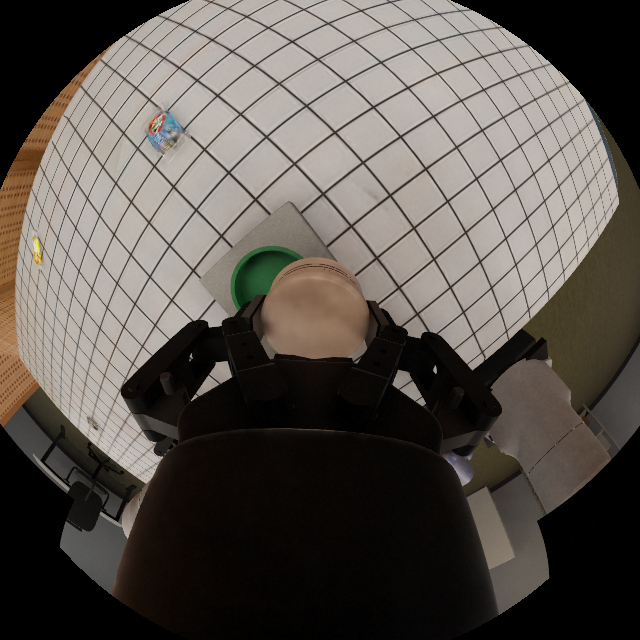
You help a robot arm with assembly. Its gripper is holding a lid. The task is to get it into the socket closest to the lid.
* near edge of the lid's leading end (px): [331, 259]

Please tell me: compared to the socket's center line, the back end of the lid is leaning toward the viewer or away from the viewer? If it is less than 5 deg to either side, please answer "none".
away

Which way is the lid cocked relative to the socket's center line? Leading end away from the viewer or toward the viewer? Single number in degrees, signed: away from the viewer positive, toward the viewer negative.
-6

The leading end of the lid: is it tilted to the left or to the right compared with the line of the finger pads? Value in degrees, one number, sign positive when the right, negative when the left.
0

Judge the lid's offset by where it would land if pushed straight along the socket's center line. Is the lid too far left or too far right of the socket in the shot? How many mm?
Right, 33.1 mm
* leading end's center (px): [315, 302]
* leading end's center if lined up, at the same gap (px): [265, 304]

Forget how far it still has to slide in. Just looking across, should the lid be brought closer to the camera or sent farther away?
farther away
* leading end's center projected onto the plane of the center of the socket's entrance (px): [316, 289]
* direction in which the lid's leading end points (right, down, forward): [0.01, -0.52, 0.85]
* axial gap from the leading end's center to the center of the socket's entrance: 30.2 mm
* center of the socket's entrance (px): [273, 290]
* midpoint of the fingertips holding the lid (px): [315, 311]
